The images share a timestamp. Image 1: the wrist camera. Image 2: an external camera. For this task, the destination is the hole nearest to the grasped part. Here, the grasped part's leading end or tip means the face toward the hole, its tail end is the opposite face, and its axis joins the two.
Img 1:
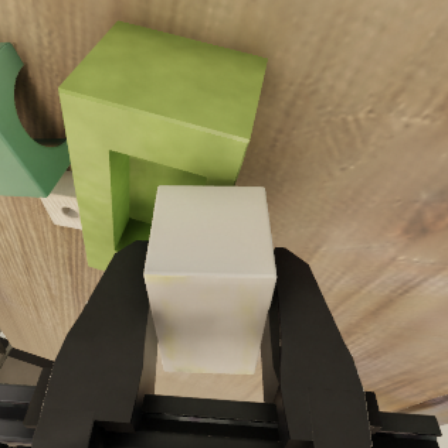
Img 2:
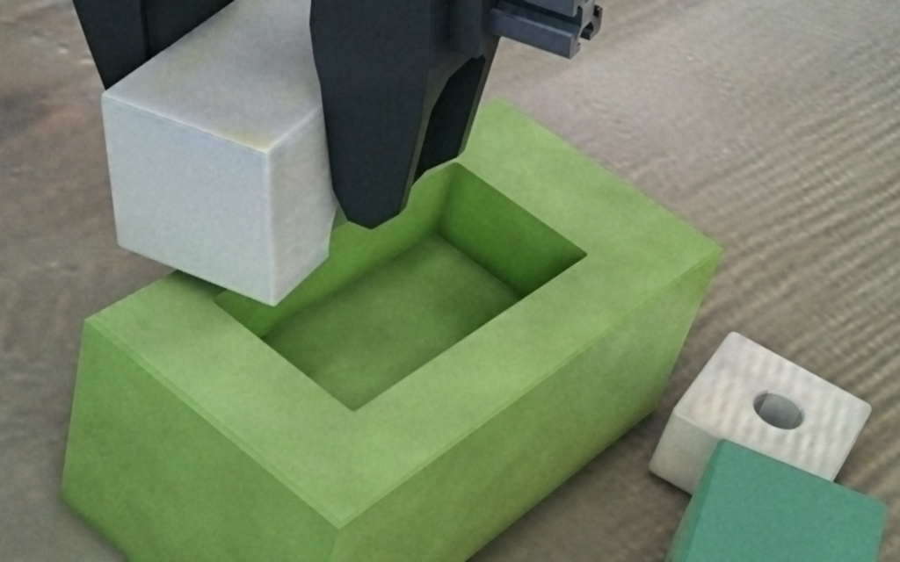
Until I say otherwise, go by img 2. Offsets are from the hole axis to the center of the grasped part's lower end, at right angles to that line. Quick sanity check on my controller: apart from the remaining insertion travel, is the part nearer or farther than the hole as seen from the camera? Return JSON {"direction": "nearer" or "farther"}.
{"direction": "farther"}
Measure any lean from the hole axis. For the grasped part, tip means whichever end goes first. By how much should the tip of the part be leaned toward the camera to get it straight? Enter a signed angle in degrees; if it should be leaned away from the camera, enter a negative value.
-2°
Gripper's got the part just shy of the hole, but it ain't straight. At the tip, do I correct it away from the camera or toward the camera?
Away
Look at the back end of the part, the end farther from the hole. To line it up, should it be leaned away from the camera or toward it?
Toward it
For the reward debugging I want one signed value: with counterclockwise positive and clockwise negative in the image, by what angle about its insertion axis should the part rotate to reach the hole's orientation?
-9°
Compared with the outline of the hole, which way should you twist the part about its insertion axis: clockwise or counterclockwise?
Twist it clockwise.
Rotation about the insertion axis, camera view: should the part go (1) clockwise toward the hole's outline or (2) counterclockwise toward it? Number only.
1
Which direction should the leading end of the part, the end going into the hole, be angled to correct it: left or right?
left
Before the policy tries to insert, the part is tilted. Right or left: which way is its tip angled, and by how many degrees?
Right, 12 degrees
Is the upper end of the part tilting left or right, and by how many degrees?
Left, 12 degrees
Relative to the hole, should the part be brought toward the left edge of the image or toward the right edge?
It should be brought toward the right edge.
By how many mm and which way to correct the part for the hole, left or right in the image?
21 mm right
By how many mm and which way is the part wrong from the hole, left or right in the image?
21 mm left
